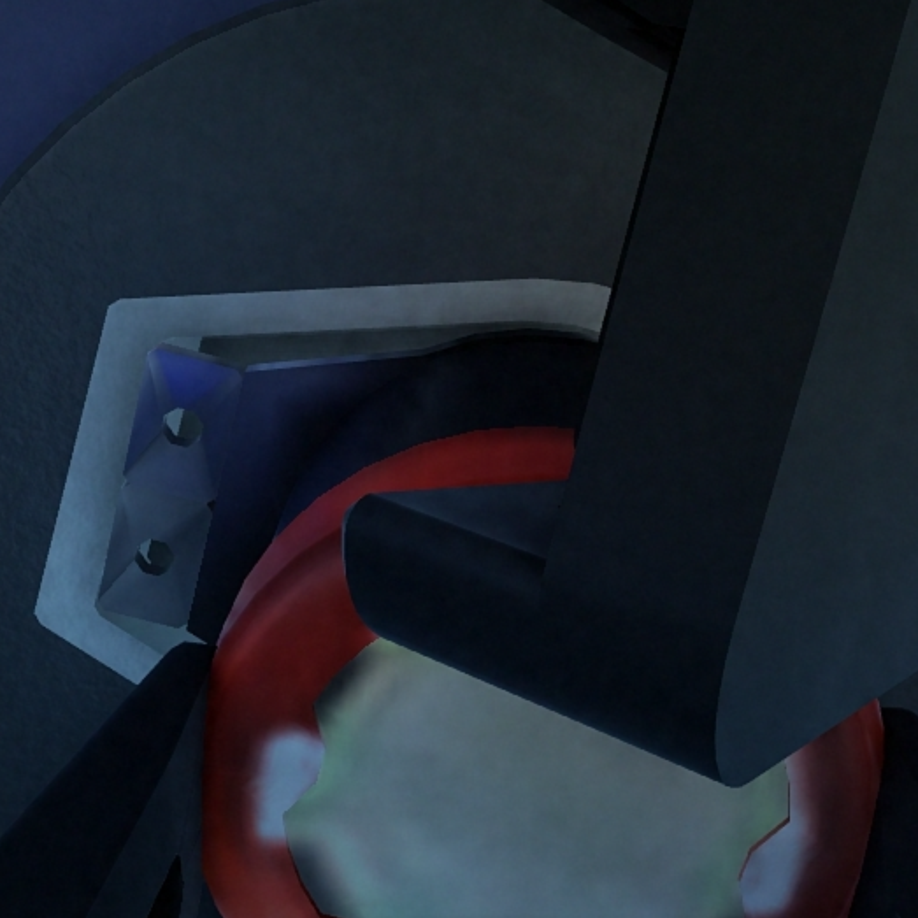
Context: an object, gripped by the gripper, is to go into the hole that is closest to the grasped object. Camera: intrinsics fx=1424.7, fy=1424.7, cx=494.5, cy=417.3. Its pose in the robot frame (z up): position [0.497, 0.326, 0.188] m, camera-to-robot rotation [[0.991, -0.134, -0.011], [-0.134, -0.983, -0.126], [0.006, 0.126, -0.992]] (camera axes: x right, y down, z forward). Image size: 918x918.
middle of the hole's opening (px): (450, 563)
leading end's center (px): (456, 557)
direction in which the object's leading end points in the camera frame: [0.01, -0.35, 0.94]
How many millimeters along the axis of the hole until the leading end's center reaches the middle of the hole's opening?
Unclear from nearly end-on: roughly 0 to 16 mm. A look from the side would settle it.
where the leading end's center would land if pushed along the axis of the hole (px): (458, 537)
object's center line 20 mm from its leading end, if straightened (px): (451, 610)
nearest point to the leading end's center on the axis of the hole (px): (448, 585)
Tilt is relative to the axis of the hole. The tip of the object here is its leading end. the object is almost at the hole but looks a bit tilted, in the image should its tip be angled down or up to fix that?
its tip should be angled down.
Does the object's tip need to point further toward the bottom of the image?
Yes
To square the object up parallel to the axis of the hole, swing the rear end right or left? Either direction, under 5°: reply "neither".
neither
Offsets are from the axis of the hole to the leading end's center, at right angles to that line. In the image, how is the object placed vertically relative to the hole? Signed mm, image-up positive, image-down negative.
+2.8 mm
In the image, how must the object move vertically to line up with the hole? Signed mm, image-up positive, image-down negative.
-2.8 mm
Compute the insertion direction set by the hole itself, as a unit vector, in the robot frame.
[0.00, 0.00, -1.00]
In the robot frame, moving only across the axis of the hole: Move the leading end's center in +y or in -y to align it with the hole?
-y
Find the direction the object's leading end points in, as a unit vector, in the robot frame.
[0.05, 0.22, -0.97]
